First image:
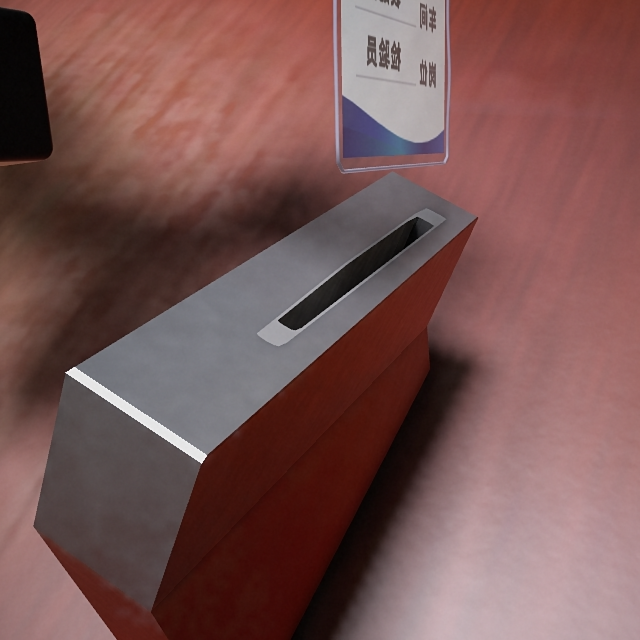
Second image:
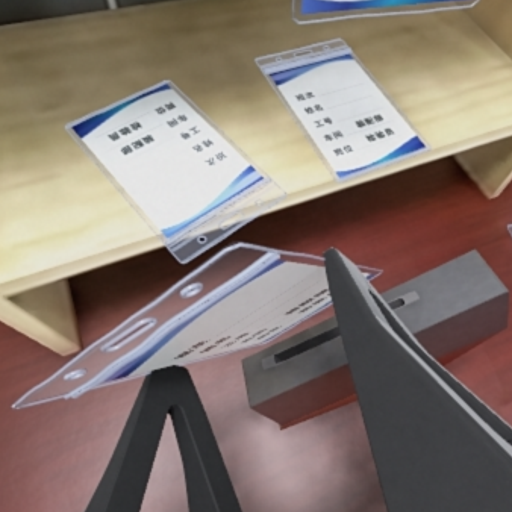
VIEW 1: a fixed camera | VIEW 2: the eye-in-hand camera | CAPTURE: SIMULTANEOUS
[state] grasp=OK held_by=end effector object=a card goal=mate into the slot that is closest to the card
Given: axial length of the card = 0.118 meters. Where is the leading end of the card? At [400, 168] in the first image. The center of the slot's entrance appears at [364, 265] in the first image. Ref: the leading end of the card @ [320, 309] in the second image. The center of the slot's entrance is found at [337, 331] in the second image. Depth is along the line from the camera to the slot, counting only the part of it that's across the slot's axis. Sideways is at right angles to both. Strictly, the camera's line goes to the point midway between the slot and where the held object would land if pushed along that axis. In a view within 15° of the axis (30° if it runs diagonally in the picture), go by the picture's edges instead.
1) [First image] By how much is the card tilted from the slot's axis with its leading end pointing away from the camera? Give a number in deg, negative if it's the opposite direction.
-21
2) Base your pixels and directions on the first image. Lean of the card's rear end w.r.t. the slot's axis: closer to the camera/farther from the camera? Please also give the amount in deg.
21 degrees farther
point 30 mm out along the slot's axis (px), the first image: [410, 153]
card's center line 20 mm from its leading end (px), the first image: [400, 75]
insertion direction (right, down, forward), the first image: [-0.31, 0.78, 0.54]
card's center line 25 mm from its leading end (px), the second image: [299, 312]
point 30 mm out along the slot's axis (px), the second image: [317, 304]
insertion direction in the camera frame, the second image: [0.39, 0.52, 0.76]
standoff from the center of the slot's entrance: 26.0 mm
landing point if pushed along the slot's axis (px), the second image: [338, 332]
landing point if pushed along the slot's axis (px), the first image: [361, 264]
